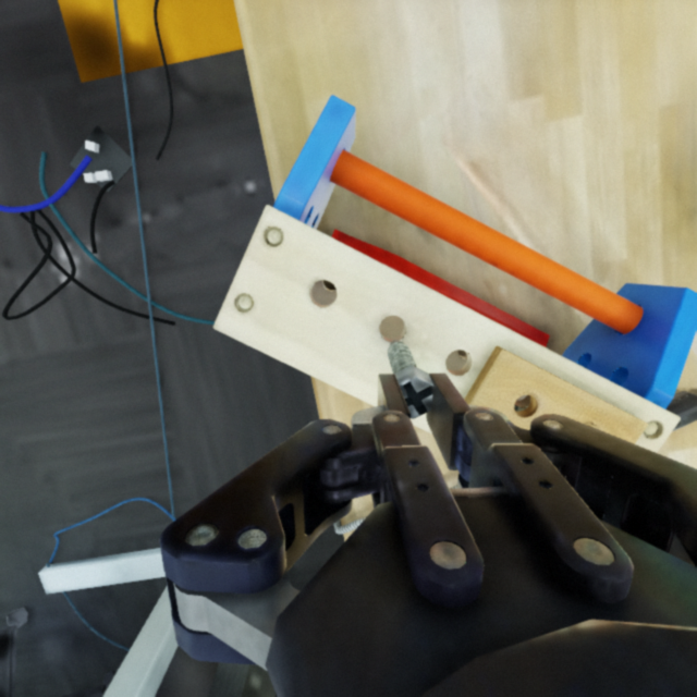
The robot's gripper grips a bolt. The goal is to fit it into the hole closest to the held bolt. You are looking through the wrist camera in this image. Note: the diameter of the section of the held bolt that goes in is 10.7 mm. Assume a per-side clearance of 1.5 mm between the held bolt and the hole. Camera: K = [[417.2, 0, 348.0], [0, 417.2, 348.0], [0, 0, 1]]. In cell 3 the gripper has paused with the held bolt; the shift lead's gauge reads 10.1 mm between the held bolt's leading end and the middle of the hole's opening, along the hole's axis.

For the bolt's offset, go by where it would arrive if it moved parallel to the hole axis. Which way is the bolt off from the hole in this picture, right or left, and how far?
Right, 1.1 mm
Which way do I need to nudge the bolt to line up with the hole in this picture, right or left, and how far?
Left, 1.1 mm
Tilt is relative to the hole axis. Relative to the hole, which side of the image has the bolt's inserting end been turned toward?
Left
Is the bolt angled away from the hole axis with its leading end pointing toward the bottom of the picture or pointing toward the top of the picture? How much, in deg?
12° up
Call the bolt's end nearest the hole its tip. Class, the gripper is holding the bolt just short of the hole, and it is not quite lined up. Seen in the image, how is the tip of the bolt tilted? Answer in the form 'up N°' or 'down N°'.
up 12°
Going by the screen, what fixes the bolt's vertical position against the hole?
Bring it higher
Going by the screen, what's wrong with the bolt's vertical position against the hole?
It's low
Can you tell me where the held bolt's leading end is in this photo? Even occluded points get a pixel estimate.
(396, 345)
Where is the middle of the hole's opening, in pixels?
(392, 328)
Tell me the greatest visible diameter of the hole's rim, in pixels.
27
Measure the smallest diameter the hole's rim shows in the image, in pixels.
26
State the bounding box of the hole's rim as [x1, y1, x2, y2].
[379, 315, 406, 342]
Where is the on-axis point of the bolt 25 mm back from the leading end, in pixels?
(404, 368)
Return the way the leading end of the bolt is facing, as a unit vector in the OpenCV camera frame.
[-0.04, -0.41, 0.91]
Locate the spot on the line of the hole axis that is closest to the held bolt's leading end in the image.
(394, 332)
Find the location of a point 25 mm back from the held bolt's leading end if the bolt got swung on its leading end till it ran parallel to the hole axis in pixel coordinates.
(401, 357)
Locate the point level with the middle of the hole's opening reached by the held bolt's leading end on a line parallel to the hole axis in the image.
(394, 341)
